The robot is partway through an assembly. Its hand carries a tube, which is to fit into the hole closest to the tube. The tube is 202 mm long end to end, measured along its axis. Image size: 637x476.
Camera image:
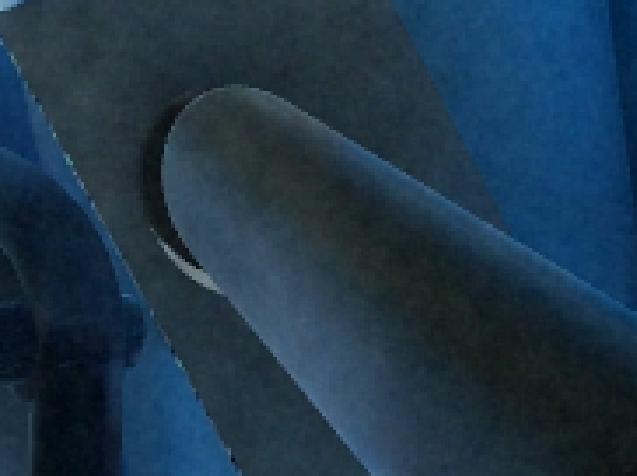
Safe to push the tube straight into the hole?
Not yet. Swing the tube's tail end 7° to the left and 7° toward the top of the picture, pivoting on its leading end. Shift the tube 2 mm to the left and 2 mm toward the bottom of the picture. Then slide it straight in.
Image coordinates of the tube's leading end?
(257, 193)
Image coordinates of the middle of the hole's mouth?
(232, 194)
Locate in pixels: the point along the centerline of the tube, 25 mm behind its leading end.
(305, 235)
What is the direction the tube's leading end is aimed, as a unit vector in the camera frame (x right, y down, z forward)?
[-0.42, -0.07, 0.90]
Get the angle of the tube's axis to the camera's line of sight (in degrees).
19°
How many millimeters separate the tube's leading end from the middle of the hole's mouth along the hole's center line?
Can't tell exactly when looking along the axis: roughly 1 to 25 mm. A look from the side would settle it.
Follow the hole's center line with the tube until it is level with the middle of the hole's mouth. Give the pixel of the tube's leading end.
(243, 182)
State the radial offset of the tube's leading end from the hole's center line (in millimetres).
2 mm
